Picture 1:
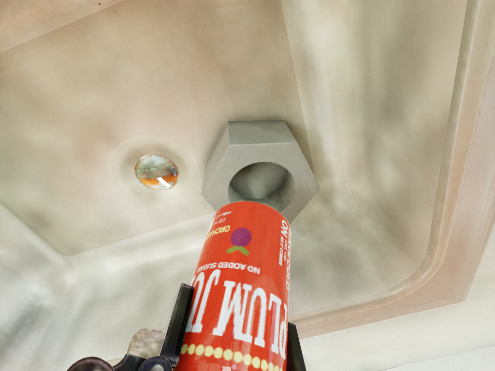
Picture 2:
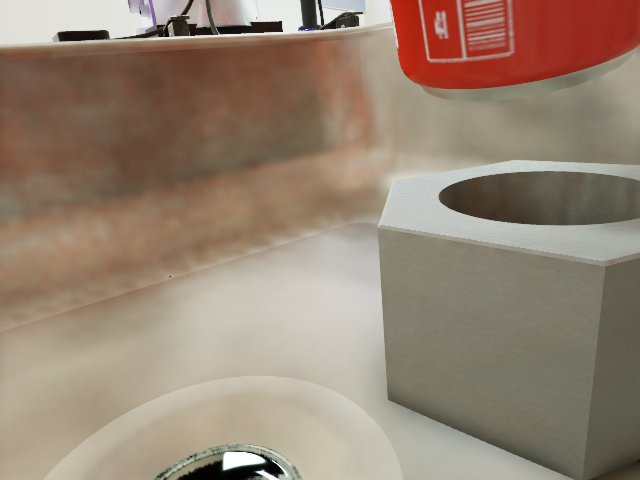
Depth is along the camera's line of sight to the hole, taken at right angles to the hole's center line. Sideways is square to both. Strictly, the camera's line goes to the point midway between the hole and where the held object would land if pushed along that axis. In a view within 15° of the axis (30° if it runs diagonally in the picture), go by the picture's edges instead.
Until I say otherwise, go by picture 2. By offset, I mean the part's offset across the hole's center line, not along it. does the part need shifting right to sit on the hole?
yes
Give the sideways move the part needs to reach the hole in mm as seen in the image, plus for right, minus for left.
+7.6 mm
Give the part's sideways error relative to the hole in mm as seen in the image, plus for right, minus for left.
-7.6 mm
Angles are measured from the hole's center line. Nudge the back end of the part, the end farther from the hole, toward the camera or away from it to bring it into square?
Away from it
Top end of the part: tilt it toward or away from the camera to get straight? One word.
away
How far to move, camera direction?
9.0 mm away from the camera.
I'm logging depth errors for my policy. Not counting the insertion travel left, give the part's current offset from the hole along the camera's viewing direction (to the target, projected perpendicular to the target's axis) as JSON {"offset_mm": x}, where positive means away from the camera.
{"offset_mm": -9.0}
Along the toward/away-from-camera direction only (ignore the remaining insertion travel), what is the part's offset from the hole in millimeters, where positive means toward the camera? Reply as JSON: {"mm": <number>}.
{"mm": 9.0}
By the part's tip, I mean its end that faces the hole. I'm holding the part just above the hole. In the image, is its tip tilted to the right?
Yes
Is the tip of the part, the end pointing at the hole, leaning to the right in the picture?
Yes
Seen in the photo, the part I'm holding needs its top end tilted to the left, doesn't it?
No
